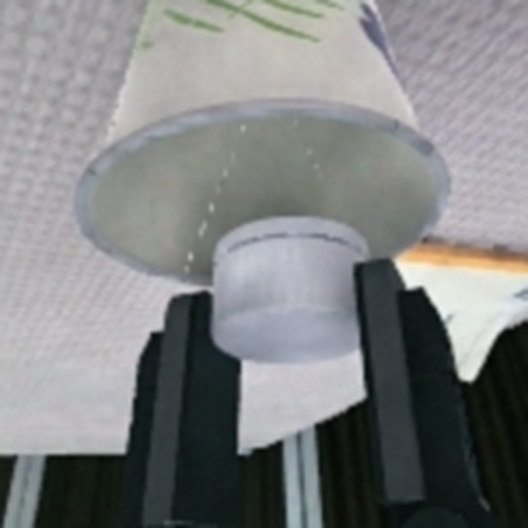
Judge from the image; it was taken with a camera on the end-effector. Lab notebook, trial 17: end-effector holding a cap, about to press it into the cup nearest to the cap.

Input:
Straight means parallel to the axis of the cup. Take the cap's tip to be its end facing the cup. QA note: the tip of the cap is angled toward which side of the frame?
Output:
Right
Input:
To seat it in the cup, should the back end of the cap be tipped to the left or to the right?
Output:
right
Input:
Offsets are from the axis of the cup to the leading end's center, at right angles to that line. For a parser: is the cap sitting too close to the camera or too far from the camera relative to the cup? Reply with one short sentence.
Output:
It is too far from the camera.
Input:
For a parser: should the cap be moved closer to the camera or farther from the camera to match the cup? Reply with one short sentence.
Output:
It should be moved closer to the camera.
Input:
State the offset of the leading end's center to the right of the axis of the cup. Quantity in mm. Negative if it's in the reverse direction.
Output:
3
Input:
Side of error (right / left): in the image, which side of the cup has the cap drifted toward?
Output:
Right
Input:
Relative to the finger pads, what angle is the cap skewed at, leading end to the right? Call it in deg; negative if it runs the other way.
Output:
0
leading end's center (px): (291, 252)
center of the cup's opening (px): (273, 220)
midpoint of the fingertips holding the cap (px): (293, 324)
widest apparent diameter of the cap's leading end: 152 px
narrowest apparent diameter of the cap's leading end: 67 px
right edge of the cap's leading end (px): (367, 250)
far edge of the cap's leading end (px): (292, 283)
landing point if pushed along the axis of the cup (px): (291, 247)
